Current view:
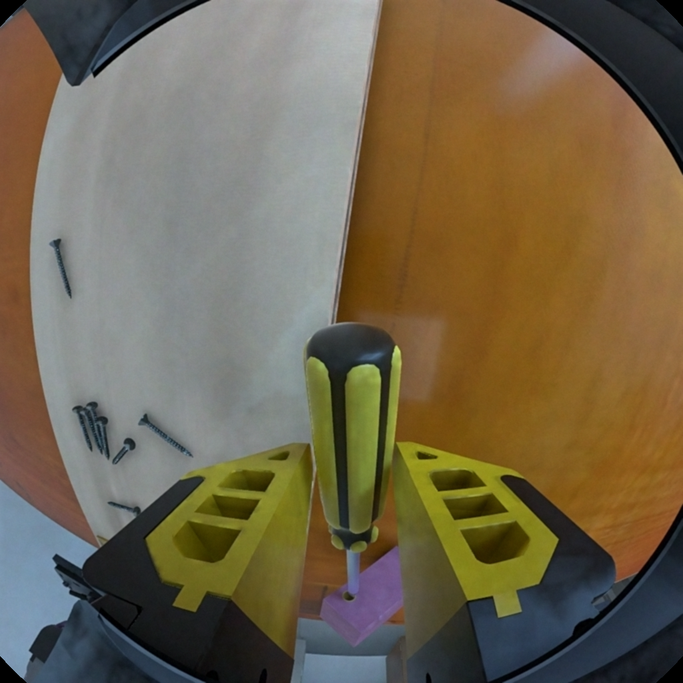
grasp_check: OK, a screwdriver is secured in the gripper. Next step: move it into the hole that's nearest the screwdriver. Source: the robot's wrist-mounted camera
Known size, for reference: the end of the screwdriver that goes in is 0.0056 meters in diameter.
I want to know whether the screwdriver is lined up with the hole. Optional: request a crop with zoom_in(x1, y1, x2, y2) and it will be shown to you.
zoom_in(310, 540, 410, 640)
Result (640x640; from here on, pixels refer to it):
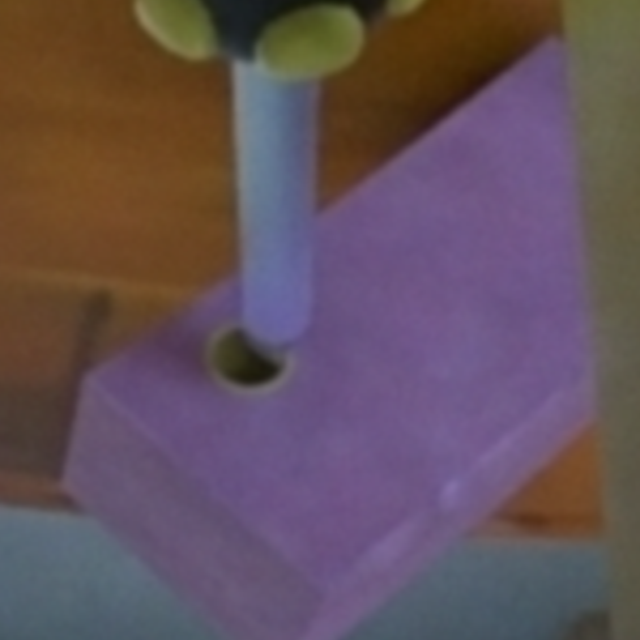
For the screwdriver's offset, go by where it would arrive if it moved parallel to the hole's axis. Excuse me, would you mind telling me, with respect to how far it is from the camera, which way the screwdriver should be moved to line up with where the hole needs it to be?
Farther from the camera
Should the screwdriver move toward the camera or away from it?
away
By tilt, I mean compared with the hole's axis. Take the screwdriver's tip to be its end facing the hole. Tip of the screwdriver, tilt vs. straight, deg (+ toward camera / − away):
-12.9°
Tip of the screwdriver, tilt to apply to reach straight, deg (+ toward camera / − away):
12.9°
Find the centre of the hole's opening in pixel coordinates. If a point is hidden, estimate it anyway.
(248, 357)
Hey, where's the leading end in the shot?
(276, 358)
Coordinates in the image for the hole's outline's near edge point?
(239, 385)
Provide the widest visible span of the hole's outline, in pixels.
75
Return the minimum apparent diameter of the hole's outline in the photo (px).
59
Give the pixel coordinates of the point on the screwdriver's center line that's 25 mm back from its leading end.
(276, 271)
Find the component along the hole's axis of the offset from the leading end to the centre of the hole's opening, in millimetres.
3.6
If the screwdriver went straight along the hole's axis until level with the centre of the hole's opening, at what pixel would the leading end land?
(270, 375)
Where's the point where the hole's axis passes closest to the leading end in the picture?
(254, 340)
